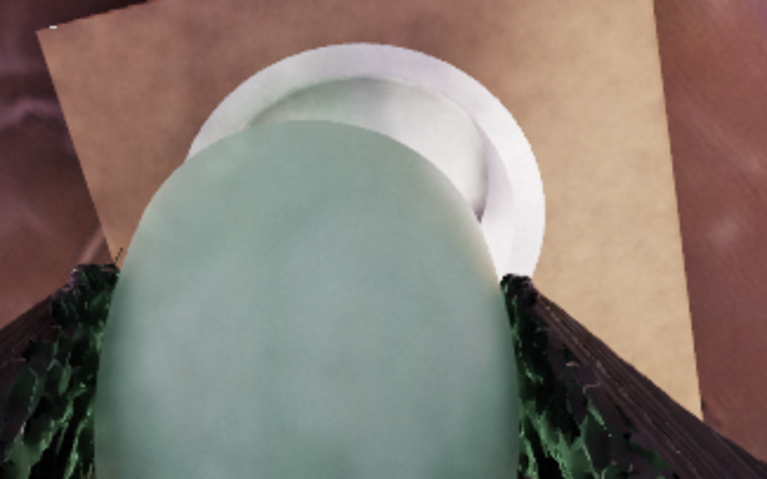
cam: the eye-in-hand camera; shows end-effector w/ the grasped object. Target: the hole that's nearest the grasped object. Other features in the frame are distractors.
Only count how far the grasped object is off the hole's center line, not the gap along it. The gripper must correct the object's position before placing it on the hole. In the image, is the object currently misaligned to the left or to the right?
To the left

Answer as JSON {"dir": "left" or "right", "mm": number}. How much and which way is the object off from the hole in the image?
{"dir": "left", "mm": 10}

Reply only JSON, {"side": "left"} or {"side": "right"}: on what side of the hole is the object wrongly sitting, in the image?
{"side": "left"}

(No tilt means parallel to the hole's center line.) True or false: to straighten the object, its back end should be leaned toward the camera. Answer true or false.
true

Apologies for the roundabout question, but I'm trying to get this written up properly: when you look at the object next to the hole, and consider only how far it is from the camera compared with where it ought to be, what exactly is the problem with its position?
It's too close to the camera

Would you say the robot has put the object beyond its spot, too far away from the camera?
No
